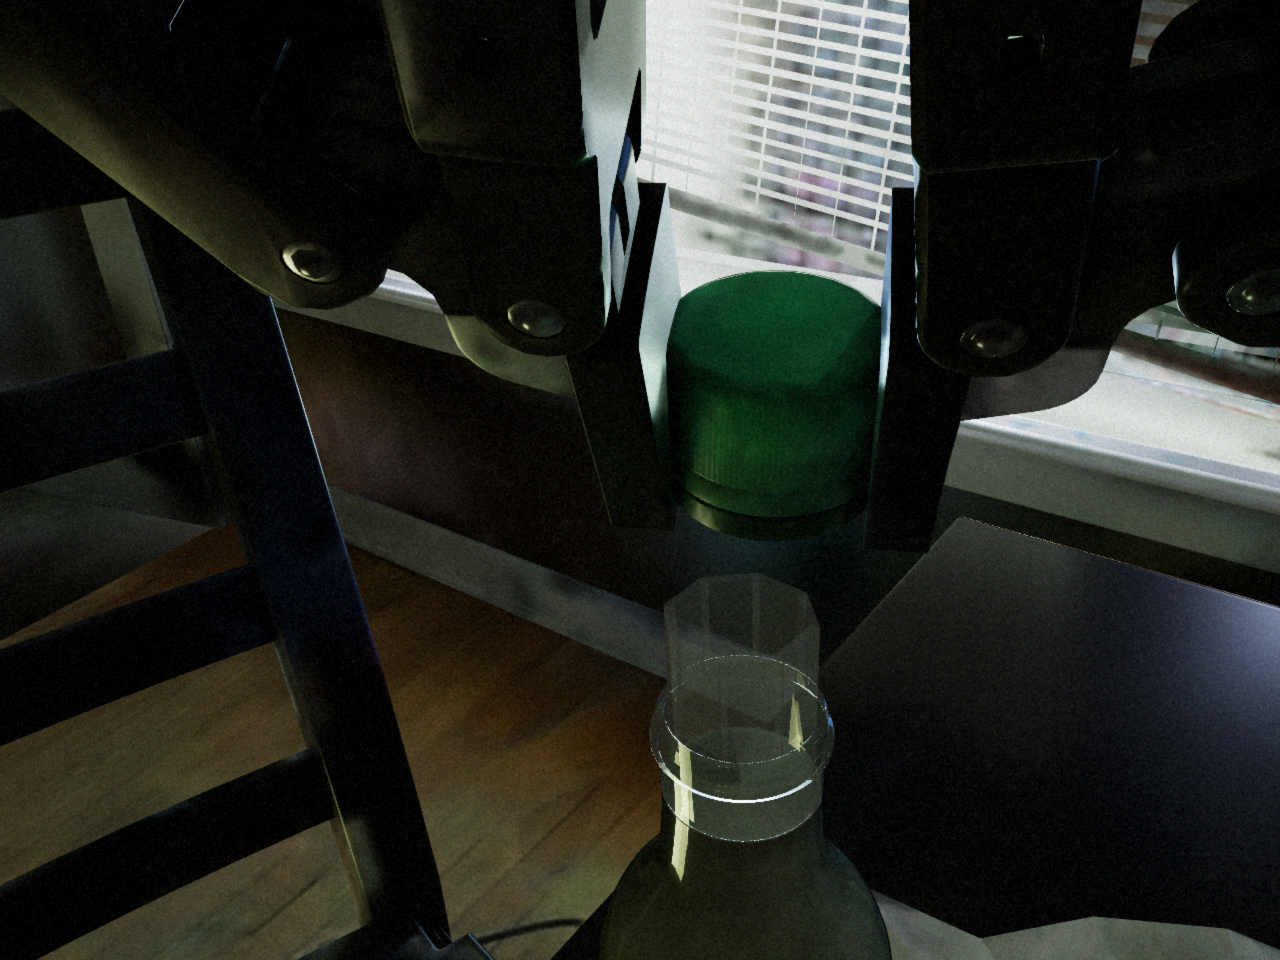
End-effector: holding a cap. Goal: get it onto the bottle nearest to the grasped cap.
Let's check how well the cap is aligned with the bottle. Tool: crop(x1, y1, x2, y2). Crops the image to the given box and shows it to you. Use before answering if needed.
crop(440, 220, 1050, 830)
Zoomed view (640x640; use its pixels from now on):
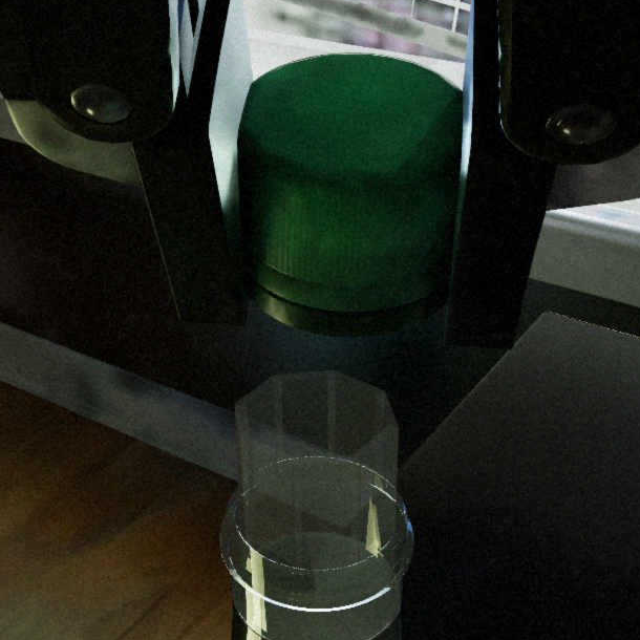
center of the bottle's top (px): [314, 415]
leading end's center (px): [347, 263]
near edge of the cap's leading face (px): [348, 339]
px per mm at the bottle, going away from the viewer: 4.7
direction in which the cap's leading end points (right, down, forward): [0.05, 0.76, 0.64]
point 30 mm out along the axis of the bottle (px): [312, 200]
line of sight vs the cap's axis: 50°
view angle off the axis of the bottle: 54°
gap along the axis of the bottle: 22.9 mm
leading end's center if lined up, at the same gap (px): [313, 255]
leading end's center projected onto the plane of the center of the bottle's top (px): [346, 425]

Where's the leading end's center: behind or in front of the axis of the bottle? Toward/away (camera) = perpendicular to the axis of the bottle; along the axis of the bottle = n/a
in front

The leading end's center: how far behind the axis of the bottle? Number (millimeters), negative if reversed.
-1.9

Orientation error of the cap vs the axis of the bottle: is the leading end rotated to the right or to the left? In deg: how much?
1° left

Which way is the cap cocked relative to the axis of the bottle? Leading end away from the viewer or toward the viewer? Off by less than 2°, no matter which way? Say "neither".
away

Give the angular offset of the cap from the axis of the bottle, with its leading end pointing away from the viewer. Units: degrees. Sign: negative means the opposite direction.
+11
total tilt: 11°
